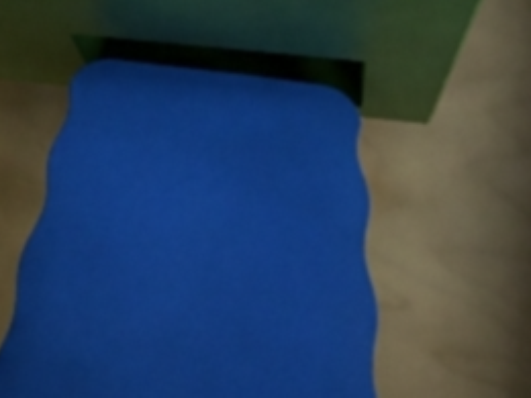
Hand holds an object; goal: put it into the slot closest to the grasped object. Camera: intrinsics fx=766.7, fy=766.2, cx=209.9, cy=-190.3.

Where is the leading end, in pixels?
(215, 105)
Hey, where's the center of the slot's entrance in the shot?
(220, 71)
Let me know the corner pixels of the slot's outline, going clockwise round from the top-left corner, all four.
(68, 33), (370, 61), (361, 107), (94, 80)
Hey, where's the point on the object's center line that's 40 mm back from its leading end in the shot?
(190, 340)
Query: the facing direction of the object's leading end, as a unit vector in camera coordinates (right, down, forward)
[0.10, -0.55, 0.83]
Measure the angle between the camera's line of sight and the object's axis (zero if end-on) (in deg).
54.7°
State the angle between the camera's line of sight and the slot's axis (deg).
70.0°
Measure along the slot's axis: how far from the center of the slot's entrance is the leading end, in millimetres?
4.6 mm
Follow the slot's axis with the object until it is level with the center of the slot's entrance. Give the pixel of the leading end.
(218, 81)
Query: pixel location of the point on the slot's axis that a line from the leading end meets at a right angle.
(217, 96)
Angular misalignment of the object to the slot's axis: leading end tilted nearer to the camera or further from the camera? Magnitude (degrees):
Further, 17.6°
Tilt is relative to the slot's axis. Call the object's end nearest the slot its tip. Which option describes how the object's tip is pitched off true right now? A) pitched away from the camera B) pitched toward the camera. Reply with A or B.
A
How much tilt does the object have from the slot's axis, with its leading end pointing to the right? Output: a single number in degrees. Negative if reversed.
-0.7
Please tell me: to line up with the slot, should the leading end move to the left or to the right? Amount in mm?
0.0 mm
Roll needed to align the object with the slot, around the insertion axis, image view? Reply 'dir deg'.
ccw 7.1
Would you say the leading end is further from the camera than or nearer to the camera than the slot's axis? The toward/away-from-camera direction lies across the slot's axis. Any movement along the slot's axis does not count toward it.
Further
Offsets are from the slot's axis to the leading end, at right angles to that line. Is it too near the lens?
No
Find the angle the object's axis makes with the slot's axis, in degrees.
17.6°
